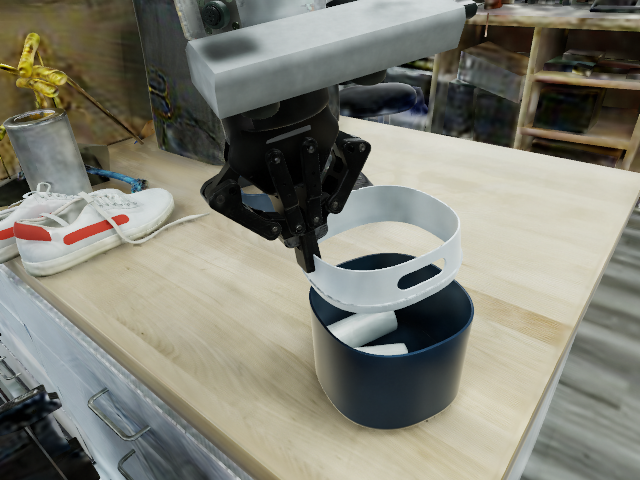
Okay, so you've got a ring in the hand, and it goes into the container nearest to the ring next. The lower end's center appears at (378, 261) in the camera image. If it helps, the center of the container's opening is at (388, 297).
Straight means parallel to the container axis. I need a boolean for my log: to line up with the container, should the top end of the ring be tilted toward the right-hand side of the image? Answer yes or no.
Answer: yes
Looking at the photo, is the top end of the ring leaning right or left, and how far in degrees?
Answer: Left, 5.8°
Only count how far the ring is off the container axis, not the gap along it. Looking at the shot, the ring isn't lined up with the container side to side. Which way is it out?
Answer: Left
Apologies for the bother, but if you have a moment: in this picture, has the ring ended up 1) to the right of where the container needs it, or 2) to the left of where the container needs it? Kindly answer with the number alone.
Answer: 2
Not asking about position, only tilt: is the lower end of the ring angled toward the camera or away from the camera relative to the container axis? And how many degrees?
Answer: 1.5° away
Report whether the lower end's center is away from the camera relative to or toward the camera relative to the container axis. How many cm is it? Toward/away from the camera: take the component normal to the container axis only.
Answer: 1.8 cm away
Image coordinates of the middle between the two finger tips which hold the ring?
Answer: (311, 266)
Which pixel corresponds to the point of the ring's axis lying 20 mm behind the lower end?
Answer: (376, 242)
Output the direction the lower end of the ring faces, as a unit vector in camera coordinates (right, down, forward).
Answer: [0.14, 0.84, 0.53]
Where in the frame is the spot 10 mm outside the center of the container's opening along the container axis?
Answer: (389, 288)
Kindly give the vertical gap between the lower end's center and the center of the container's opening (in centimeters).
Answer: 2.6
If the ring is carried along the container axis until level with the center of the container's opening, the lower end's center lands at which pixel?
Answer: (377, 284)
